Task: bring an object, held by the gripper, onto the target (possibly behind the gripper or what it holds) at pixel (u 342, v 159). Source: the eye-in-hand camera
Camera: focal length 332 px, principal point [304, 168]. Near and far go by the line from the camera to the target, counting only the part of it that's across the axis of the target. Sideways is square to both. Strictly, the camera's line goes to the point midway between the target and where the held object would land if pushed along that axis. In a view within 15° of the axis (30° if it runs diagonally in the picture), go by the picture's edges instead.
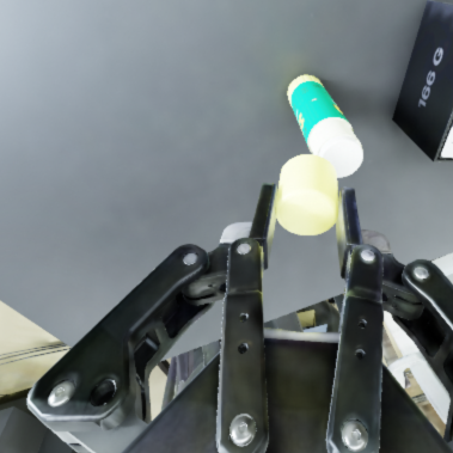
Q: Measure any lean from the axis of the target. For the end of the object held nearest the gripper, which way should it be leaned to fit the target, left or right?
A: right
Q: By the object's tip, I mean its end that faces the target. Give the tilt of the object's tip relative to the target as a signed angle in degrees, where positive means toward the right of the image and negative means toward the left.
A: +13.8°
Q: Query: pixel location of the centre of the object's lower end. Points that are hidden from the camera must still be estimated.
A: [308, 177]
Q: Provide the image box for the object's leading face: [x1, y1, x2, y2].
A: [280, 154, 337, 198]
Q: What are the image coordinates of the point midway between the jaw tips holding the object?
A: [307, 199]
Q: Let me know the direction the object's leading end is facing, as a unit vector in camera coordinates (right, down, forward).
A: [0.04, -0.60, 0.80]
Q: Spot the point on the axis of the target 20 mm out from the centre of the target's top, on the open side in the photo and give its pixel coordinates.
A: [353, 179]
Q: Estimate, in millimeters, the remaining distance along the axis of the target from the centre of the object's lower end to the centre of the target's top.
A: 5 mm
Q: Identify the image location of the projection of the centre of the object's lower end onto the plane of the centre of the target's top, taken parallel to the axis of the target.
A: [306, 172]
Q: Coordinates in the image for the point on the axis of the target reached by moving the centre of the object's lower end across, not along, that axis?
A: [345, 164]
